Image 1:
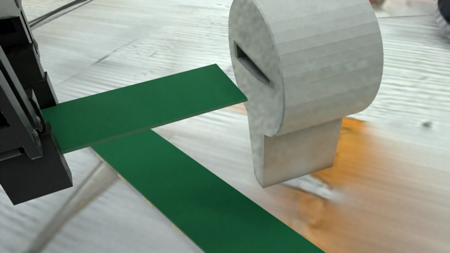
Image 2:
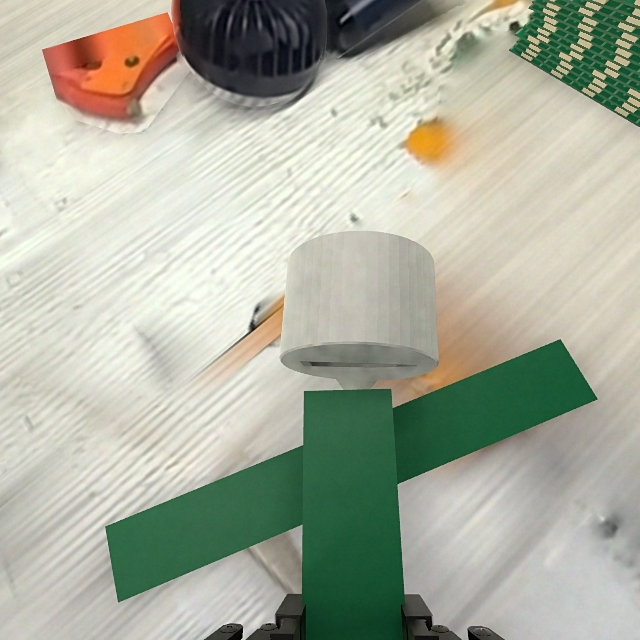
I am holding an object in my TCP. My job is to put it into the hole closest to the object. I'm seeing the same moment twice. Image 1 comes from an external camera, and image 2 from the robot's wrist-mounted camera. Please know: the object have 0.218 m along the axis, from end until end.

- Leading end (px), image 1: x=231, y=82
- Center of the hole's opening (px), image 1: x=251, y=68
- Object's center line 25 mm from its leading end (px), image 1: x=169, y=99
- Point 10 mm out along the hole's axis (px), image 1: x=226, y=74
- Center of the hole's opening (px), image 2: x=357, y=365
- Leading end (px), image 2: x=347, y=389
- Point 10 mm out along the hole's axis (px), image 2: x=357, y=394
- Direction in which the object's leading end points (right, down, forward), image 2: [0.00, -0.94, 0.34]
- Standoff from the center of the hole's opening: 7.5 mm
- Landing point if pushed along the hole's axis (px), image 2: x=348, y=369
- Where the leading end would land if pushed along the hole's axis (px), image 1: x=249, y=78
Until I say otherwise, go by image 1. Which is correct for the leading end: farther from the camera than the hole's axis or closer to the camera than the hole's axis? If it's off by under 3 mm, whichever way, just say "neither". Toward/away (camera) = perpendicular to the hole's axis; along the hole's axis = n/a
Farther
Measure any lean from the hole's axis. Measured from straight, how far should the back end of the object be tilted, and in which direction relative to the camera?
3°, away from the camera
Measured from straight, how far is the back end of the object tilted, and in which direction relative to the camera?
3°, toward the camera
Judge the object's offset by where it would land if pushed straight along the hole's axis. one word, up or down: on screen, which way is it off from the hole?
down
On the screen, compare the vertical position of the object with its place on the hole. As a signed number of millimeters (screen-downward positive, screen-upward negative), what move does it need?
-3.6 mm
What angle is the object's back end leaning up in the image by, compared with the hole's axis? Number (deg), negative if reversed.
-1
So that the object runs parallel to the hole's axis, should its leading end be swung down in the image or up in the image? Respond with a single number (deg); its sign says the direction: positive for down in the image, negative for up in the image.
+1
